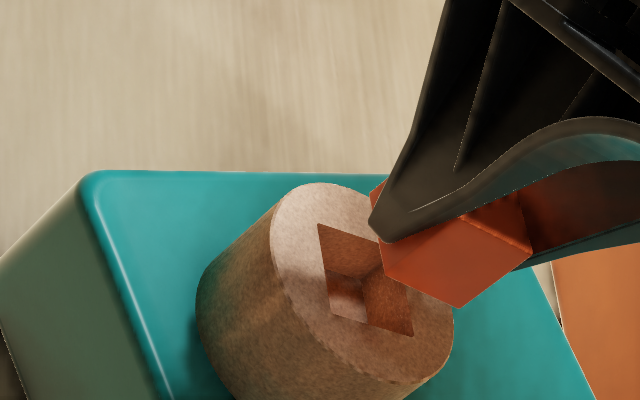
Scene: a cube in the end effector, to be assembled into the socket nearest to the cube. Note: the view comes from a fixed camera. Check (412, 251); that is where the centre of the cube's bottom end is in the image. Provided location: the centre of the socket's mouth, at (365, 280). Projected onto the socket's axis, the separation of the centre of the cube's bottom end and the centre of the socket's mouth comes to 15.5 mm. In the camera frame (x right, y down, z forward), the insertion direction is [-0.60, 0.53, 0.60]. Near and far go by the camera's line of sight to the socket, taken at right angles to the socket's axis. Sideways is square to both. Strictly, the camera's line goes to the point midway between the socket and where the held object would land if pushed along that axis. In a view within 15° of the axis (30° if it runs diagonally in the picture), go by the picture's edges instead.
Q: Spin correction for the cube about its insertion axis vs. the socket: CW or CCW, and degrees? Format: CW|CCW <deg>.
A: CCW 3

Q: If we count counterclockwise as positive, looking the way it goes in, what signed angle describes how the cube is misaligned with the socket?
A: -3°

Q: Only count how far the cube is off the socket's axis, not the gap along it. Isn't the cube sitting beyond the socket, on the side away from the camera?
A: Yes

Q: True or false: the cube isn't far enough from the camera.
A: False

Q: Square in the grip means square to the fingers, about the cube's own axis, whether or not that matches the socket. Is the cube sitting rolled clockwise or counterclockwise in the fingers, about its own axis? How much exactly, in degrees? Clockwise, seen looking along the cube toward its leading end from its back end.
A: 0°

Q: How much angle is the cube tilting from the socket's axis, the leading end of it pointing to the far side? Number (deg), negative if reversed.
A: -6

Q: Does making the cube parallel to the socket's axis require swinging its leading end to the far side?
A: Yes
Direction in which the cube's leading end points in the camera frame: [-0.66, 0.55, 0.51]
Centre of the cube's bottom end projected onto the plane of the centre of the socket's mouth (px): (378, 279)
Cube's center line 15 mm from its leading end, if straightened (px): (447, 224)
